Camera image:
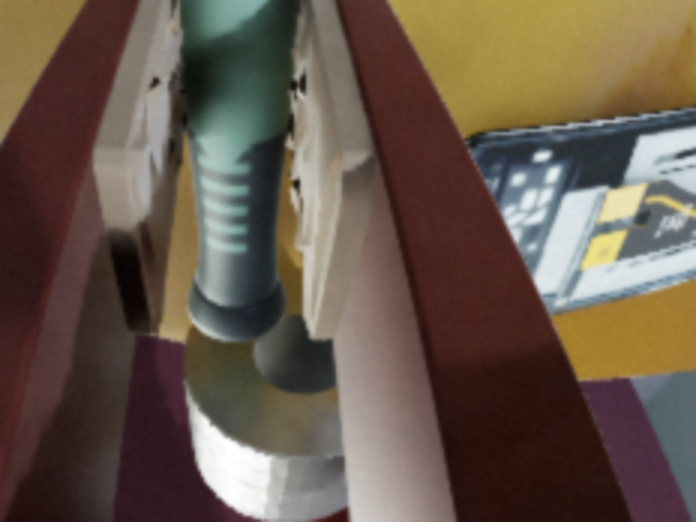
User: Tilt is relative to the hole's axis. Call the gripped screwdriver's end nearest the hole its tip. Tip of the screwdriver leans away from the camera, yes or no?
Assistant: No
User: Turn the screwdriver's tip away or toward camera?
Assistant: away
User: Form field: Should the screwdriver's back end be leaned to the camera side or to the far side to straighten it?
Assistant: The back end should be leaned 3° to the camera side.
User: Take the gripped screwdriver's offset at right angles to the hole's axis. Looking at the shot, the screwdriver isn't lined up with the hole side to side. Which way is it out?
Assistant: Left
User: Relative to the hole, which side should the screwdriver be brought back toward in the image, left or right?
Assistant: Right
